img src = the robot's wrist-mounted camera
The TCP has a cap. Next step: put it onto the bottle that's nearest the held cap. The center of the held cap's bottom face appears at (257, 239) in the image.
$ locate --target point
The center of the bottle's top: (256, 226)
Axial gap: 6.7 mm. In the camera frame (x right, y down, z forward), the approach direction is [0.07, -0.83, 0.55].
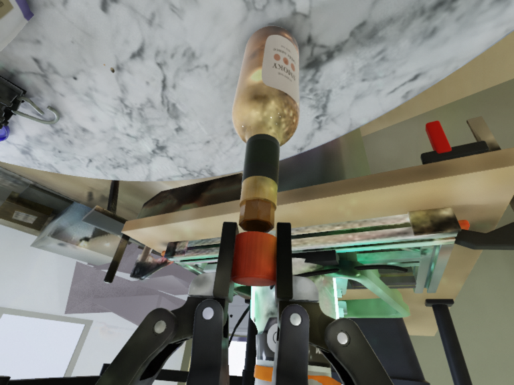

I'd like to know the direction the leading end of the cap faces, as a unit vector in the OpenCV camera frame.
[0.07, -0.85, 0.53]
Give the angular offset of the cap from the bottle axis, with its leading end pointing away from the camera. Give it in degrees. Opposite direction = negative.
-1
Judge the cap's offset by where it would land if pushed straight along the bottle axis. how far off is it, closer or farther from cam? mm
farther, 2.1 mm
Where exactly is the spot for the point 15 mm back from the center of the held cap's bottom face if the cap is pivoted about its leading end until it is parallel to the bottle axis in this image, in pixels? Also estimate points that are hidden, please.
(254, 268)
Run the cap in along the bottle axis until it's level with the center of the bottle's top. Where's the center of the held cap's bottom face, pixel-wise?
(257, 228)
